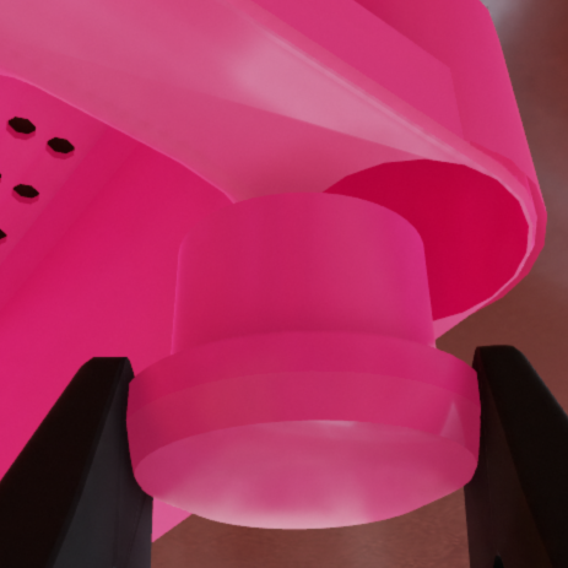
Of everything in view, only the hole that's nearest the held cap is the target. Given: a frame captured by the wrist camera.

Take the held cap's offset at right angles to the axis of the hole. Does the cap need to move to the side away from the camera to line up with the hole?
Yes
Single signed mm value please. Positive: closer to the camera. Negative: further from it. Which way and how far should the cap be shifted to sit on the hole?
-7
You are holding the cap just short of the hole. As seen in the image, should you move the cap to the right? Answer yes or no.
Yes
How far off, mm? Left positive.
10 mm
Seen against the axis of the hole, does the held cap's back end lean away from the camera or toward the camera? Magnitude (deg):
13 degrees away
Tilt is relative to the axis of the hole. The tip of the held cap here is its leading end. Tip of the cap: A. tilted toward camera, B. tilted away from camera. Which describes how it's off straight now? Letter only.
A
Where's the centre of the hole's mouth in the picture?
[409, 249]
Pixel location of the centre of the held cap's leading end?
[302, 260]
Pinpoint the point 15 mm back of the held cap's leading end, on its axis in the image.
[305, 418]
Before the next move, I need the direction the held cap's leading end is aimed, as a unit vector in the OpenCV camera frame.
[-0.03, -0.88, 0.48]
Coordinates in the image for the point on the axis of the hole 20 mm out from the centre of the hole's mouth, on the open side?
[431, 417]
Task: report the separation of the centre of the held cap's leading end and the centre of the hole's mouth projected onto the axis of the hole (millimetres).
7
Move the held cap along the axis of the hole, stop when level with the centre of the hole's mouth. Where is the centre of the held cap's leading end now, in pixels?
[301, 206]
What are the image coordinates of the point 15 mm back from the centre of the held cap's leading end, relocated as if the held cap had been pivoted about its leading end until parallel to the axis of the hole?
[304, 399]
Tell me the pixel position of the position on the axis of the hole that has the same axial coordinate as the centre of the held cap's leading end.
[416, 302]
